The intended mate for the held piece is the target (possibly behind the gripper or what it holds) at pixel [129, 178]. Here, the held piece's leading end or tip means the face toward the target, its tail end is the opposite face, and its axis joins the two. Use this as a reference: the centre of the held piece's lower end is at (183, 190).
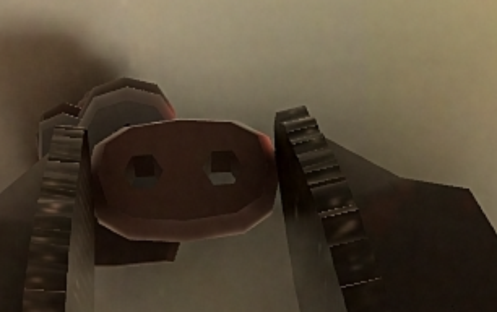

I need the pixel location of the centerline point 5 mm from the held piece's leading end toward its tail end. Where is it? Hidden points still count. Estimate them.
(183, 176)
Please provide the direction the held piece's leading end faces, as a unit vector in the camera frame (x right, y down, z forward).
[0.04, 0.23, 0.97]
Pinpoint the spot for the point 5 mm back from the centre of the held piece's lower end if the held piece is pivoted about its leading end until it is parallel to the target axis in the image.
(184, 194)
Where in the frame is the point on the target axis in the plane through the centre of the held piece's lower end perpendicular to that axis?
(128, 182)
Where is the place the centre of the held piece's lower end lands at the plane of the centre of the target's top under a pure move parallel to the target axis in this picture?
(182, 186)
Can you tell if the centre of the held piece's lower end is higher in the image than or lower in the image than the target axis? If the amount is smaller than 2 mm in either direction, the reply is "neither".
neither
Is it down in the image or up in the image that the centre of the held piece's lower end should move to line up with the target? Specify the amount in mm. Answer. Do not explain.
1 mm up
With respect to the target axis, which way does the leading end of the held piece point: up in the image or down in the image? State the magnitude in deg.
24 degrees down
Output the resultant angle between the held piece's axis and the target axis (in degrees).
24
